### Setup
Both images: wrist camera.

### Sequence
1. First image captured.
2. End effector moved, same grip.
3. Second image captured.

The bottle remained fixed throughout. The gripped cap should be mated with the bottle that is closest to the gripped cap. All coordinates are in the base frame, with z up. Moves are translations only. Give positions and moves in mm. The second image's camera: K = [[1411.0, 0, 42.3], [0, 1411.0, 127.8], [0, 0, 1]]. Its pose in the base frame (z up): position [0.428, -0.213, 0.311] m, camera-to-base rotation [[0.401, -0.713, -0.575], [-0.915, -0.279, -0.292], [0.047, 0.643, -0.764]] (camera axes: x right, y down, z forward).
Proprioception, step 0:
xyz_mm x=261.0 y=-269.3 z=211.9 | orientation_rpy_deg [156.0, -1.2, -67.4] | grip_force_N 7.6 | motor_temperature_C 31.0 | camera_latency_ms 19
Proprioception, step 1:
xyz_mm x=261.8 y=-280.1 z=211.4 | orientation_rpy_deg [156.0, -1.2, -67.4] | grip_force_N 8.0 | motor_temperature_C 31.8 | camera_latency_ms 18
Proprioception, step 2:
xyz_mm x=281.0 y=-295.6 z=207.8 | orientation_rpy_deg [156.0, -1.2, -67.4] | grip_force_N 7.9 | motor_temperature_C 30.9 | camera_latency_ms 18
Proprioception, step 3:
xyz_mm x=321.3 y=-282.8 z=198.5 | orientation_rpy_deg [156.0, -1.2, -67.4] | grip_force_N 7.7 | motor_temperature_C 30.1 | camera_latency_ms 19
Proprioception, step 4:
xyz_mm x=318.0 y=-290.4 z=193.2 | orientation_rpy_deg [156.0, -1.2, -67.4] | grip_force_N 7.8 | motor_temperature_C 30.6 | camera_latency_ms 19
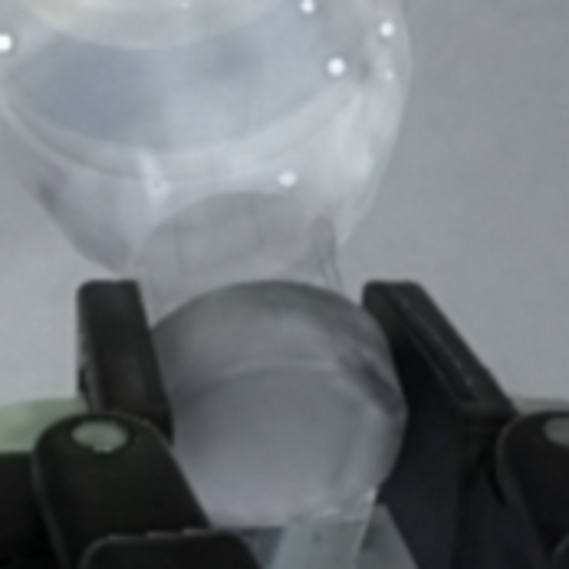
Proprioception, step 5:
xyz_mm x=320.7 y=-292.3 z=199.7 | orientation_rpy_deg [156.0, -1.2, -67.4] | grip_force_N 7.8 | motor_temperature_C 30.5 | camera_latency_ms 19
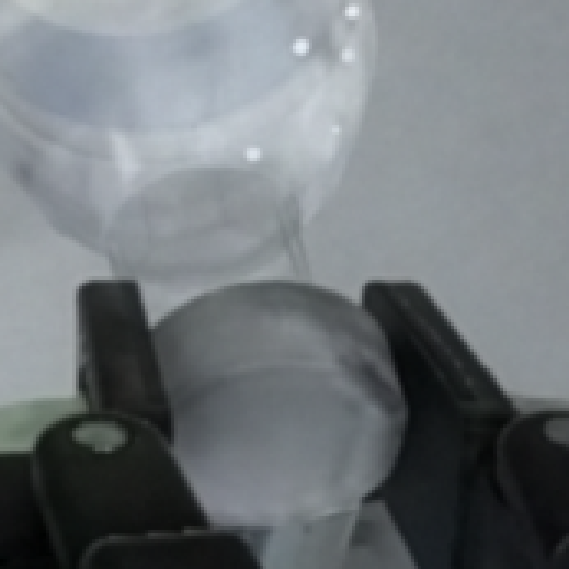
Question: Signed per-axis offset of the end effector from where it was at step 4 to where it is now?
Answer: x=2.7 y=-1.9 z=6.5
